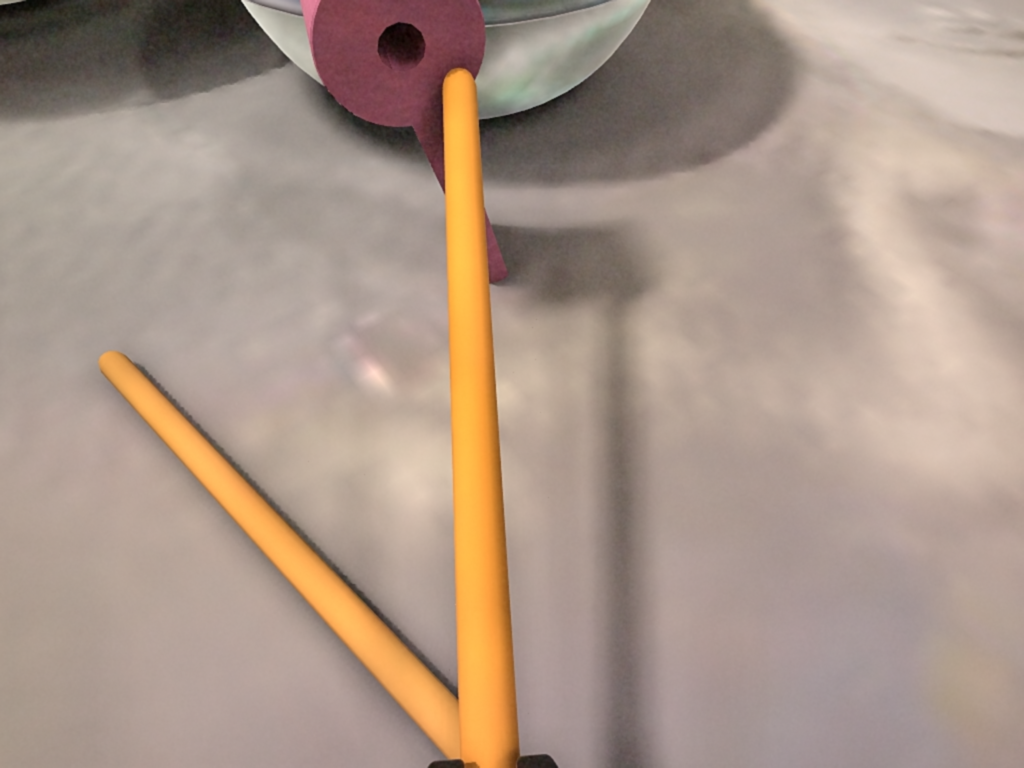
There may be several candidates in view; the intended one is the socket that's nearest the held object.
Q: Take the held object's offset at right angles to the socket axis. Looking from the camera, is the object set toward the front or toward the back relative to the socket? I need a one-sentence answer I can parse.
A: It is set toward the back.
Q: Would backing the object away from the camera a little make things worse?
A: Yes
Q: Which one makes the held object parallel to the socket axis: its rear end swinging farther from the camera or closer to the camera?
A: closer
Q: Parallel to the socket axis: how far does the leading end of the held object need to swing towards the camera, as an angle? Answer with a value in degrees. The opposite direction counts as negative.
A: -9
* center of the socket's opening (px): (401, 47)
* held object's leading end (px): (459, 79)
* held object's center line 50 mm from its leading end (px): (469, 300)
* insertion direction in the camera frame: [-0.28, -0.78, 0.56]
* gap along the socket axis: 2 mm
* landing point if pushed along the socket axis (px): (457, 74)
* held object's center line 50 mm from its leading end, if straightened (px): (536, 247)
